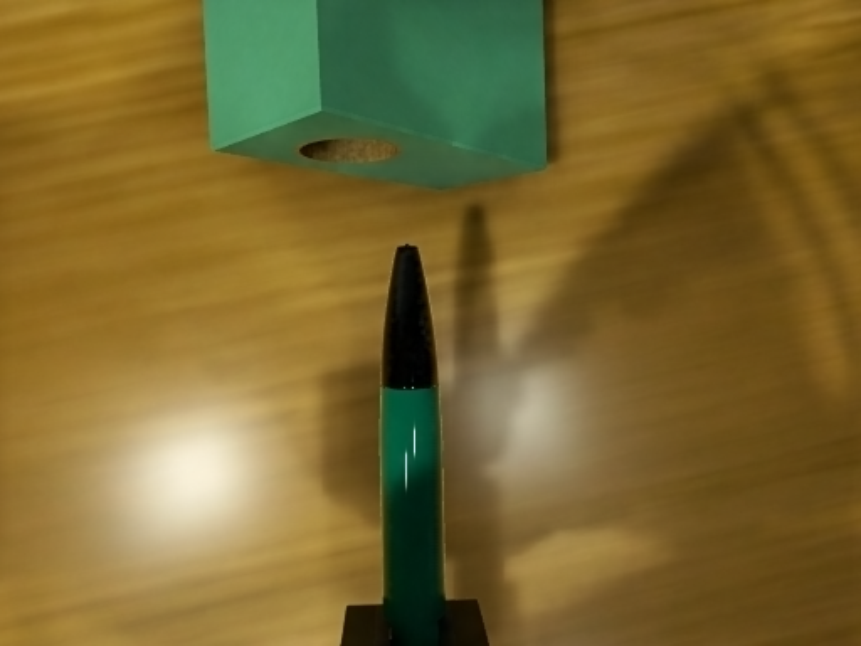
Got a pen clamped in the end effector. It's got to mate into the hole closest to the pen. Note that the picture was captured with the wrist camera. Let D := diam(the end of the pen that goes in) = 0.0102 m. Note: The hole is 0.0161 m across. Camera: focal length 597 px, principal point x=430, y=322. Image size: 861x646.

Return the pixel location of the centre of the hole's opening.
x=349, y=151

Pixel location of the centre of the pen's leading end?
x=407, y=244

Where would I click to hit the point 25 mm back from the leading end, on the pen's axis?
x=410, y=399

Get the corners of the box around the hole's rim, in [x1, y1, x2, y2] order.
[299, 138, 397, 162]

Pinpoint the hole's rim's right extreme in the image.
x=397, y=150

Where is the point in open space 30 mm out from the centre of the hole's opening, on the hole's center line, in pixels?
x=356, y=333

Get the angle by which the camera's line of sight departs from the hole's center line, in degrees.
76

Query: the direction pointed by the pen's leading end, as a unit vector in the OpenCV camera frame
[-0.02, -1.00, -0.05]

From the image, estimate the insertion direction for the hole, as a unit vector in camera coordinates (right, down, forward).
[-0.04, -1.00, -0.04]

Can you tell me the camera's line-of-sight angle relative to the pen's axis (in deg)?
85

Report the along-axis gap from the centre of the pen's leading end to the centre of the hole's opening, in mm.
15.9

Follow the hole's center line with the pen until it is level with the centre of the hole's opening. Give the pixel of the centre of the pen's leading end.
x=403, y=143

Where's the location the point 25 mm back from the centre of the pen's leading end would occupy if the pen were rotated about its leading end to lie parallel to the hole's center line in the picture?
x=412, y=400

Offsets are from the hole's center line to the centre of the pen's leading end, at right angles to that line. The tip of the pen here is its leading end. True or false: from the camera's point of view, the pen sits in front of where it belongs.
True

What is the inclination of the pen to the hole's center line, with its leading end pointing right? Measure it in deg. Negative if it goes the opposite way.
+1

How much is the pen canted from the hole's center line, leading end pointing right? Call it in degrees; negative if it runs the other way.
+1

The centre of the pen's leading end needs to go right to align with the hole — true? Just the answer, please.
no

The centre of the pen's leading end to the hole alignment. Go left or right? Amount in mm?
8.8 mm left

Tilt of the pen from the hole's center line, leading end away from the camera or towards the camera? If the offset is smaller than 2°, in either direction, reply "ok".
ok
